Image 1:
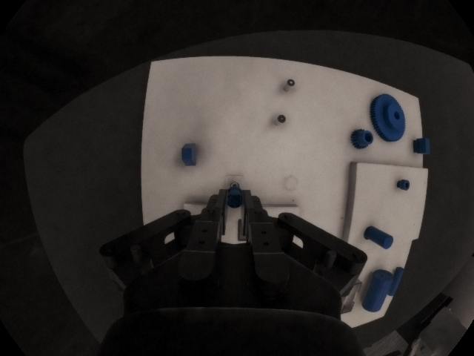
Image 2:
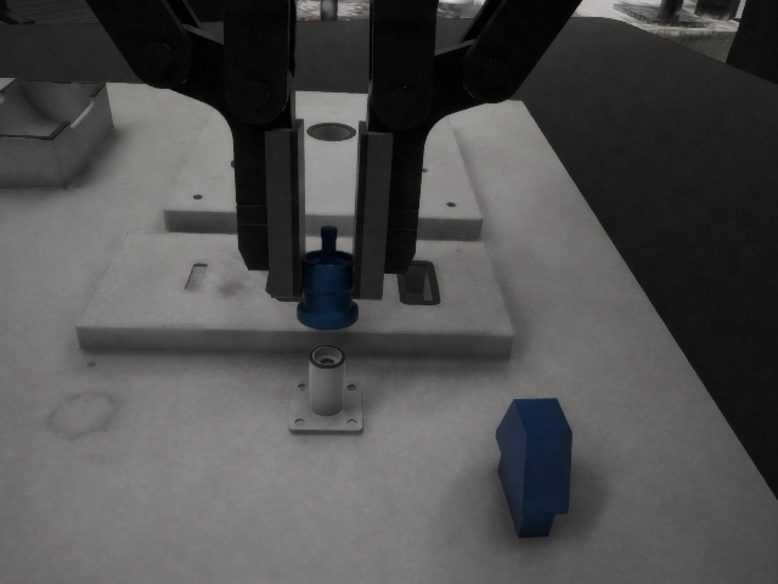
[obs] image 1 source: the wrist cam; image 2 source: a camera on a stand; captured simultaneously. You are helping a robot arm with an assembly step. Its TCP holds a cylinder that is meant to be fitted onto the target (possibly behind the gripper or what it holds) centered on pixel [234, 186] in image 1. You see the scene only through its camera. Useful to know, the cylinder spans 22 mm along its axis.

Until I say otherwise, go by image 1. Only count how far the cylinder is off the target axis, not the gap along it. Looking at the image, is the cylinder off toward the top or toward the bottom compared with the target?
It's off toward the bottom of the image.
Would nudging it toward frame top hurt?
No
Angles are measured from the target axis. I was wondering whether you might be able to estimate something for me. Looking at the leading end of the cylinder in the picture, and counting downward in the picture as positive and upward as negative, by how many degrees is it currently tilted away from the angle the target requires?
-14.3°
